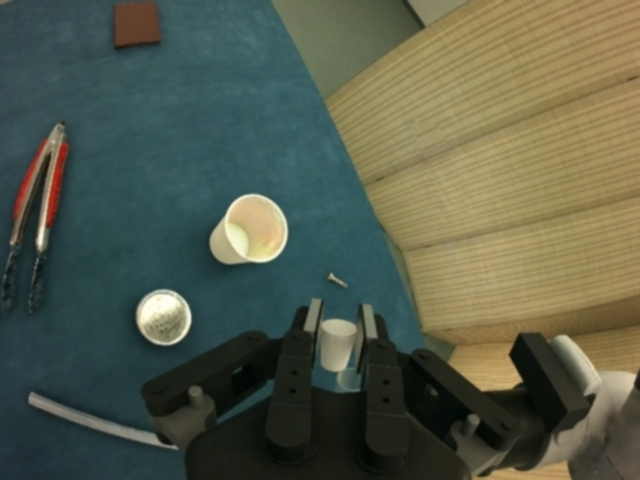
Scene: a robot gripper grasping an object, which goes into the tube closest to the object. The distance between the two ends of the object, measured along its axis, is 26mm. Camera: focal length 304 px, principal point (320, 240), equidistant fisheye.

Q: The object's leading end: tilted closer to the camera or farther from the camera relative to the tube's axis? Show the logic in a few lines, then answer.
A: Leading end at (333, 365)
20 mm back along its center line: (338, 336)
If it were straight, that would be at (337, 340)
The difference has a component of 4.7 px farther from the camera
At about 1.12 px/mm, that's 4.7 / 1.12 = 4.2 mm
Its rear end leans asin(4.2 / 20) = 12° that way, so its leading end points closer to the camera
So: Closer
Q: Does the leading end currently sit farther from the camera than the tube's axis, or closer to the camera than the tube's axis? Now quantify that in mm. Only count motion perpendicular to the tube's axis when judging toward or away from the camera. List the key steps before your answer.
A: Leading end at (333, 365), tube at (352, 378)
Gap along the axis ≈ 16.7 mm
Pushed straight in, it lands at (330, 383)
Its miss has a component of 8.4 px closer to the camera
Scale that way ≈ 1.13 px/mm
Offset = 8.4 / 1.13 = 7.4 mm
So: 7.4 mm closer
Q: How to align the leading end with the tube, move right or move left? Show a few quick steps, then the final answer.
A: Leading end at (333, 365), tube at (352, 378)
Gap along the axis ≈ 16.7 mm
Pushed straight in, it lands at (330, 383)
Its miss has a component of 20.8 px left
Scale that way ≈ 1.57 px/mm
Offset = 20.8 / 1.57 = 13.2 mm
So: Right
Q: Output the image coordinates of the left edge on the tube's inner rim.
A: (338, 376)
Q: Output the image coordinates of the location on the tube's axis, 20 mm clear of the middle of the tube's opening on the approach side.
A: (357, 356)
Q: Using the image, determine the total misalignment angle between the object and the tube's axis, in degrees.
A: 12
